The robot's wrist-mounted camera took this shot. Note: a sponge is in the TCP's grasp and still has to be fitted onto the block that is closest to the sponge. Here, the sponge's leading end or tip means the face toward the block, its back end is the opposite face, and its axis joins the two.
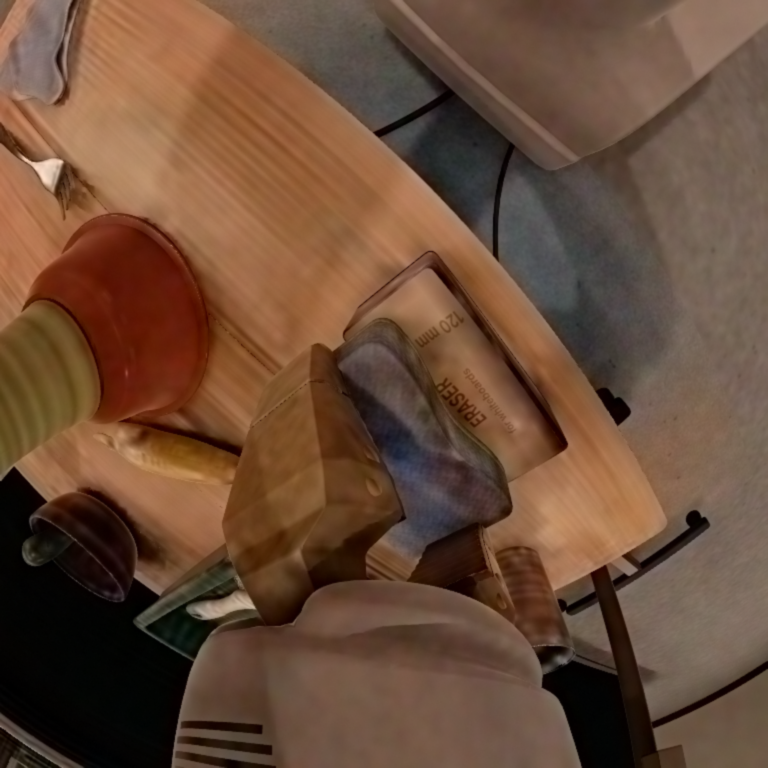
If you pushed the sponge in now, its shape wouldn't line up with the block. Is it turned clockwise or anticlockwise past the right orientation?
It's turned clockwise past it.

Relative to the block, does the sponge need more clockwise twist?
No.

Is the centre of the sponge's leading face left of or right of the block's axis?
left

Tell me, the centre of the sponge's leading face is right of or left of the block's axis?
left

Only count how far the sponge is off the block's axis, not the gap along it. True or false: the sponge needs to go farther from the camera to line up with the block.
False

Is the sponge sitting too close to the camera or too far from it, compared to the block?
Too far
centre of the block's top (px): (467, 397)
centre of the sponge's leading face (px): (396, 438)
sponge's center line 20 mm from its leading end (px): (393, 461)
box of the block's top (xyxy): [337, 258, 570, 496]
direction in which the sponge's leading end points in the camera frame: [0.09, -0.45, 0.89]
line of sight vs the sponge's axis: 35 deg
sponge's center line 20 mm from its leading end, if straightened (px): (393, 462)
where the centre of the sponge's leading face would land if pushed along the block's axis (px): (396, 436)
